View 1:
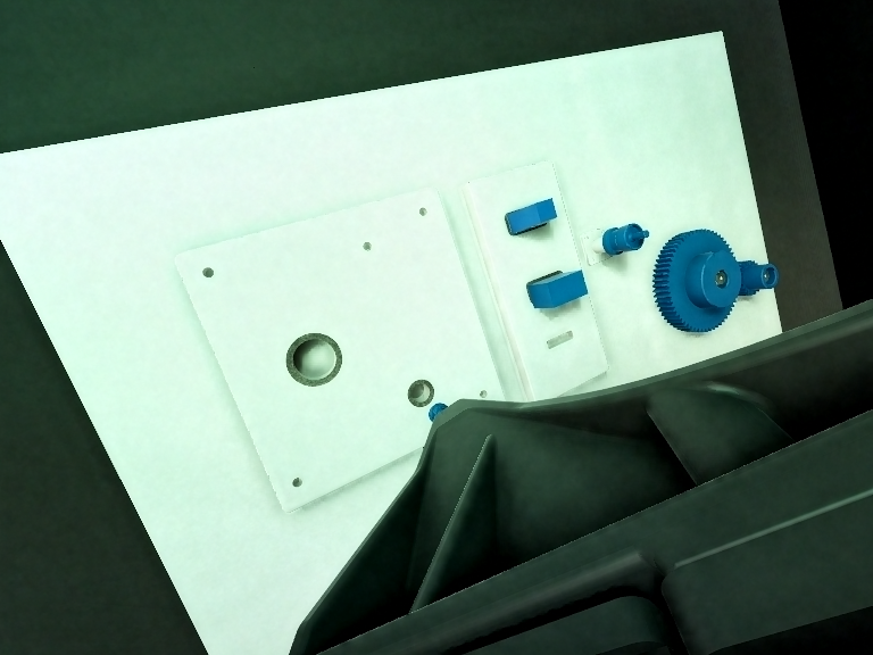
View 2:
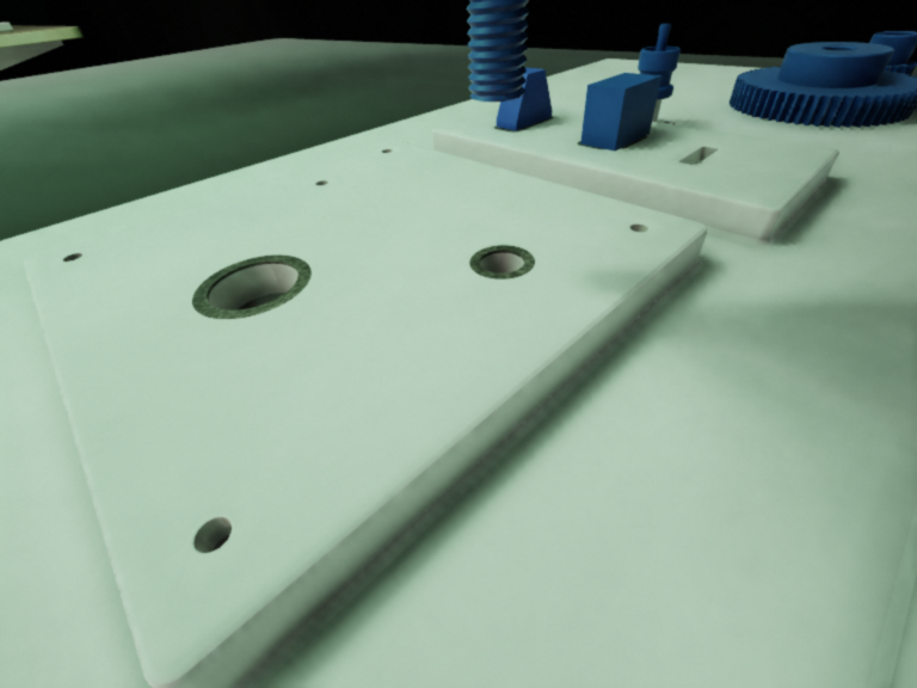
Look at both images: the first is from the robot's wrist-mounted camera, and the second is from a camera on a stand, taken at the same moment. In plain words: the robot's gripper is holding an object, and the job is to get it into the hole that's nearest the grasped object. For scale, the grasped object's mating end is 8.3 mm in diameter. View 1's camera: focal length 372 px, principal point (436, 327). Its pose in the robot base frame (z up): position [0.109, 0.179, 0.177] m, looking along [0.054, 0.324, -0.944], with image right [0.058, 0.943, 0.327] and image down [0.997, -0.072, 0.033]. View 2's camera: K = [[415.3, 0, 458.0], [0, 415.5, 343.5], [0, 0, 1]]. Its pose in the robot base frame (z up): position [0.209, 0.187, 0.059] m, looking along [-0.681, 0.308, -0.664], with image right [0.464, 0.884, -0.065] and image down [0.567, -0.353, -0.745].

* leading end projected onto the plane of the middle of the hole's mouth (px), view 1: (417, 397)
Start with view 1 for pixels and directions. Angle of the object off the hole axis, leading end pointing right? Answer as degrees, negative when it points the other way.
0
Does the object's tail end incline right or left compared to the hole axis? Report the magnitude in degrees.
0°
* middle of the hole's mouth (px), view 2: (502, 261)
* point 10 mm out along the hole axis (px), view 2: (502, 212)
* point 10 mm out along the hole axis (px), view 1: (427, 397)
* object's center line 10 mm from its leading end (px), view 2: (496, 7)
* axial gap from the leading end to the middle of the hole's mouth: 29.1 mm
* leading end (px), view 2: (496, 94)
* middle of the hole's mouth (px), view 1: (421, 393)
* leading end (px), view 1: (438, 413)
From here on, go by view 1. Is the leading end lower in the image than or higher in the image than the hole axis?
lower
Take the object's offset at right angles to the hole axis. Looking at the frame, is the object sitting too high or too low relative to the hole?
Too low
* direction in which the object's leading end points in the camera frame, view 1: [-0.32, -0.05, 0.95]
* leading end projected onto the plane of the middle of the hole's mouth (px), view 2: (497, 267)
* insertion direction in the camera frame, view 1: [-0.33, -0.03, 0.94]
